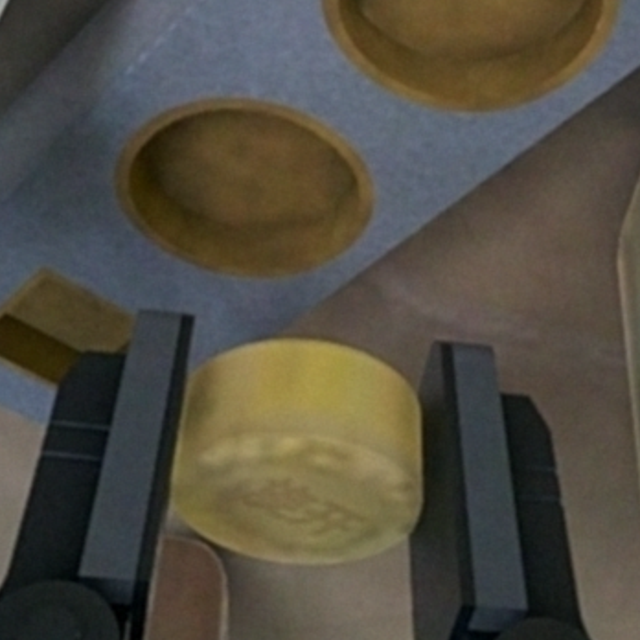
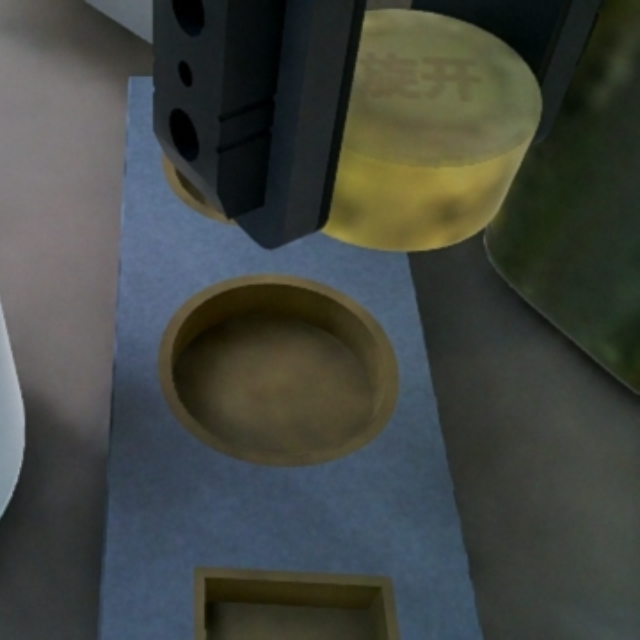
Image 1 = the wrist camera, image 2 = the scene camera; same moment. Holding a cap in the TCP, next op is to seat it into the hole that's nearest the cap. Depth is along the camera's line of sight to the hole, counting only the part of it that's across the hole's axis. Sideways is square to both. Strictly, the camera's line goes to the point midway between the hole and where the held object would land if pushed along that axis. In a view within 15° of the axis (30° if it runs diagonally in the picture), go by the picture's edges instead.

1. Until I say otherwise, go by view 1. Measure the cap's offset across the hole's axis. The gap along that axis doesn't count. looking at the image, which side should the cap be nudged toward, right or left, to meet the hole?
left
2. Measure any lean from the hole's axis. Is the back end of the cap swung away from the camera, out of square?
Yes
